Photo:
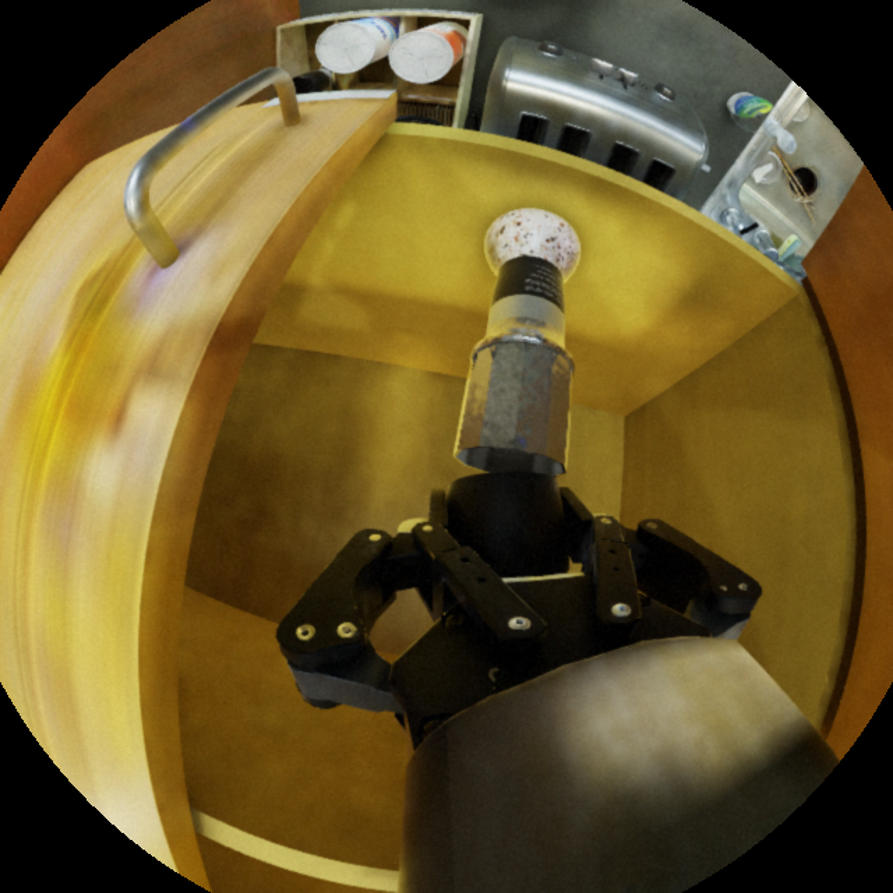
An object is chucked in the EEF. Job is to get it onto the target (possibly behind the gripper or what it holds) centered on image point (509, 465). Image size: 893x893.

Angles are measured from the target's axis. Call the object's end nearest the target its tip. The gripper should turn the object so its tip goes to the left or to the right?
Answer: So the tip goes to the right.

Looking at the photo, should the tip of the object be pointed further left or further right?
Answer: It should be pointed further right.

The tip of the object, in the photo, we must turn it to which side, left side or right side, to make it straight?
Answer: right

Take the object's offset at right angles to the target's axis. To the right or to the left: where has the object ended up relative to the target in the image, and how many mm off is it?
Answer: To the left, 2 mm

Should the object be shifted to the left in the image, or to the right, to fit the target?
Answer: It should be shifted to the right.

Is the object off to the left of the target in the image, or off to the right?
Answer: It's off to the left.

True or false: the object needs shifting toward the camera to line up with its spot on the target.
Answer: True

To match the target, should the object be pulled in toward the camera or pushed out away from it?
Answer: Pulled in
